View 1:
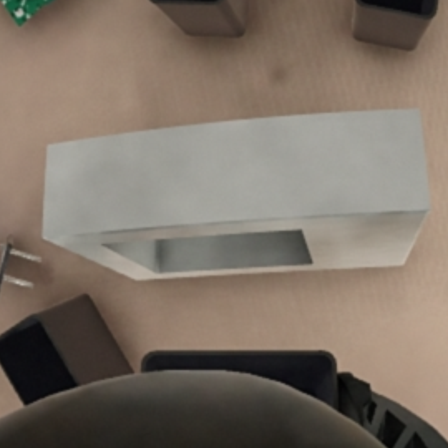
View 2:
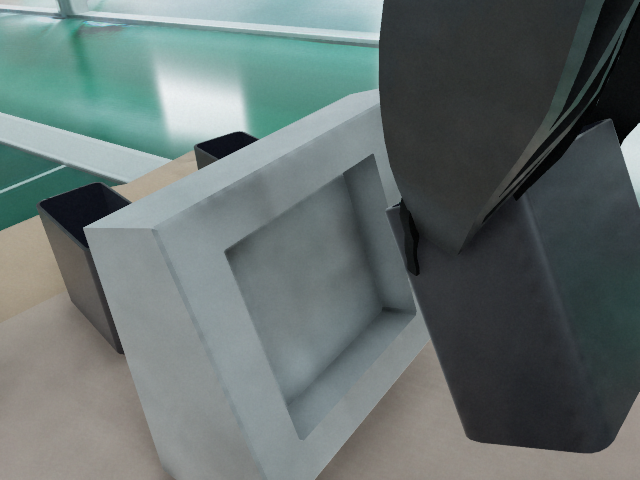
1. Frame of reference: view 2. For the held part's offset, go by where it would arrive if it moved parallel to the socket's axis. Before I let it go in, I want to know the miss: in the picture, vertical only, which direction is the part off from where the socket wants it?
Up

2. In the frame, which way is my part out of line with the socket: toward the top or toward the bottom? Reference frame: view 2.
top

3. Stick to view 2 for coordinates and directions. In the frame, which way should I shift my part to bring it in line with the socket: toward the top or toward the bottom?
bottom

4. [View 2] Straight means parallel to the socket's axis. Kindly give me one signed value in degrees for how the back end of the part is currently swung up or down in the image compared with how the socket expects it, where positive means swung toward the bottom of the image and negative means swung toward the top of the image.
-11°

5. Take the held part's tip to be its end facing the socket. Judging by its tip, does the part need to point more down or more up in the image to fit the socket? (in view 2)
up

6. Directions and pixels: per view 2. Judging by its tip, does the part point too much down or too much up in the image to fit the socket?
down

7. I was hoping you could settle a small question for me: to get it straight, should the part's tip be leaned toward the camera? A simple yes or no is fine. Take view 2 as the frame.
Yes

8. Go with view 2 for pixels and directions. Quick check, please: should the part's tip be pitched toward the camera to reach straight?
Yes

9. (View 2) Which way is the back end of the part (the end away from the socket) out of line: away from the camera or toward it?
Toward it

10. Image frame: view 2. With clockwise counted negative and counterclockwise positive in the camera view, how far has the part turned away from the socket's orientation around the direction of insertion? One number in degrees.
-9°

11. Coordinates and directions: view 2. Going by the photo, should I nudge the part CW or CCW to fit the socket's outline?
Nudge it 9° CCW.

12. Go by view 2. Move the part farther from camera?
No
